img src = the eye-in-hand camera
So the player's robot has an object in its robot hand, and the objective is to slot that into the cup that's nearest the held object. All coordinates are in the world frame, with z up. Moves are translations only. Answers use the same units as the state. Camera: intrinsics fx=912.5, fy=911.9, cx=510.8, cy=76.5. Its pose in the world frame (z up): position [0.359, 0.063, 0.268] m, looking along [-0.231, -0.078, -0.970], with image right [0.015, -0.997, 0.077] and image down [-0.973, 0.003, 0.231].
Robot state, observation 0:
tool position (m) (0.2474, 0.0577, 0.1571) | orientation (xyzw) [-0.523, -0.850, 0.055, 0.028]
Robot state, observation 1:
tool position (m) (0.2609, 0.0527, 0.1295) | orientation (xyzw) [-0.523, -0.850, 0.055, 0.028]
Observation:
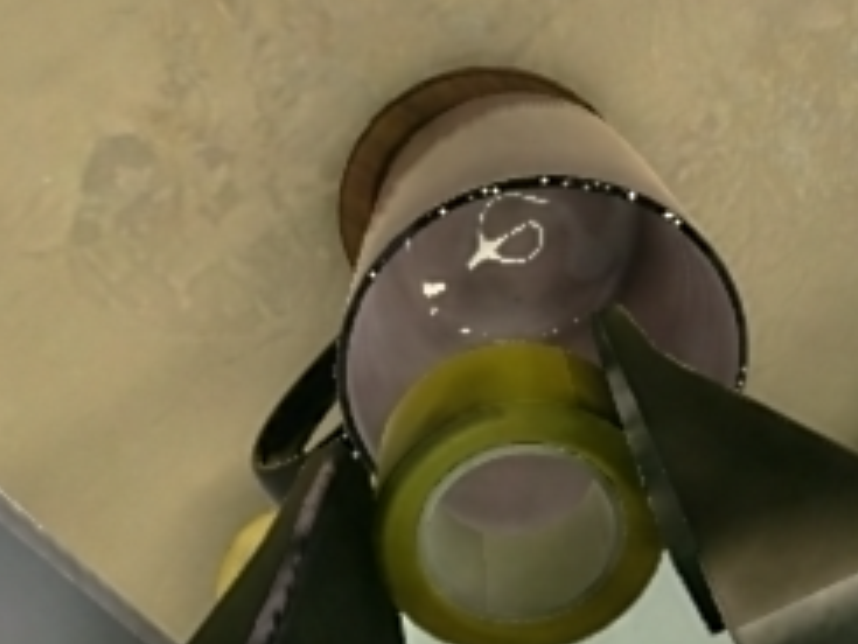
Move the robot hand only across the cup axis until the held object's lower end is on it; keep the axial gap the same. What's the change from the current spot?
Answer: (-0.0047, -0.0101, 0.0000)

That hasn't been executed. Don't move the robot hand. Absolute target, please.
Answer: (0.2609, 0.0527, 0.1295)

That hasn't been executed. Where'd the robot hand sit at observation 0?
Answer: (0.2474, 0.0577, 0.1571)

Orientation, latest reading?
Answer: [-0.523, -0.850, 0.055, 0.028]
